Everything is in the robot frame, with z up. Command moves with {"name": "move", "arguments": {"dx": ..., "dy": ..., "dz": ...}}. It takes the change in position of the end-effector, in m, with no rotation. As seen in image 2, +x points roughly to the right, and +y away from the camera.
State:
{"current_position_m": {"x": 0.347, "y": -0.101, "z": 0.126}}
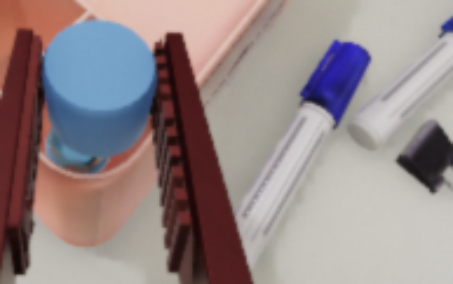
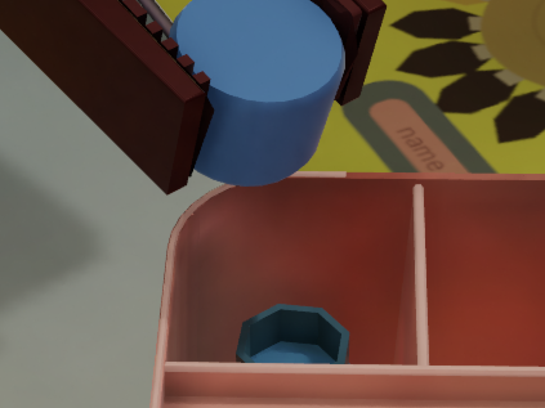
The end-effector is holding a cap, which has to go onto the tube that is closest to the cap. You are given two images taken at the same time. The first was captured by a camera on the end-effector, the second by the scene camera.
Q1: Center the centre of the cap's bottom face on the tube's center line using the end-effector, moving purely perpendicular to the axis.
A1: {"name": "move", "arguments": {"dx": 0.009, "dy": -0.004, "dz": 0.000}}
